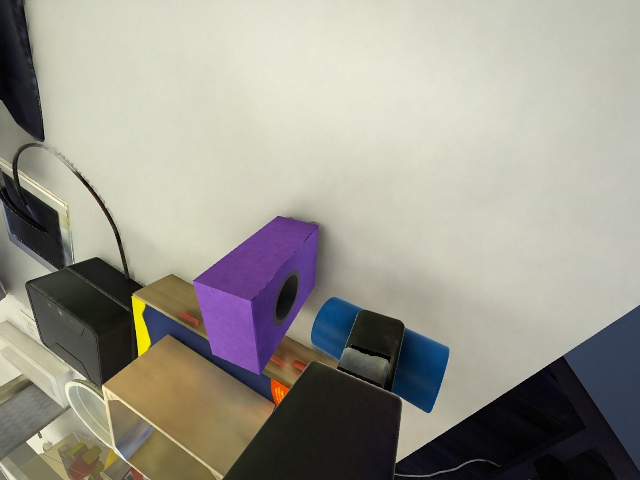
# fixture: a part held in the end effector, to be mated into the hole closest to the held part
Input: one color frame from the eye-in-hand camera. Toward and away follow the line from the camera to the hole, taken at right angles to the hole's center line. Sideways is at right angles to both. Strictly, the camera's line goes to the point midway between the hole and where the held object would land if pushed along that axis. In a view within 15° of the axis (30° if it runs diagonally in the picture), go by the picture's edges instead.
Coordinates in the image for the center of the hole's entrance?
(287, 297)

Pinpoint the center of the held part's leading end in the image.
(325, 320)

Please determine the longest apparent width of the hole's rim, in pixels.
48

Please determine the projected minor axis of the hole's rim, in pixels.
16

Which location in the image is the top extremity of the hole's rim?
(295, 275)

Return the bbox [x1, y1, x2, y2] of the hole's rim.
[275, 274, 297, 320]

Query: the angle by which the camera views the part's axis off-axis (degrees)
68

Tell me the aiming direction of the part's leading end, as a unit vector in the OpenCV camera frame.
[-0.82, -0.27, 0.49]

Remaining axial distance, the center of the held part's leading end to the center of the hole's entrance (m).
0.0328 m

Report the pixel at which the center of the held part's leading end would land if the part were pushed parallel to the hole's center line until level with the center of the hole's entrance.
(273, 302)

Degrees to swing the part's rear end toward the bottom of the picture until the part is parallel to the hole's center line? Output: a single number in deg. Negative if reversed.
-7

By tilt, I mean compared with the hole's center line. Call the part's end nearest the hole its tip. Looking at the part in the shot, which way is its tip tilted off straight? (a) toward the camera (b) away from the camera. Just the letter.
b

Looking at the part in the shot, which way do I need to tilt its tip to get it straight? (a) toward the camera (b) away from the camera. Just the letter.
a

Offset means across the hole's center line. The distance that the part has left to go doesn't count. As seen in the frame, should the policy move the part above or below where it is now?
Above

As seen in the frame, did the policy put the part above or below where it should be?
Below

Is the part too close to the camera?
Yes.
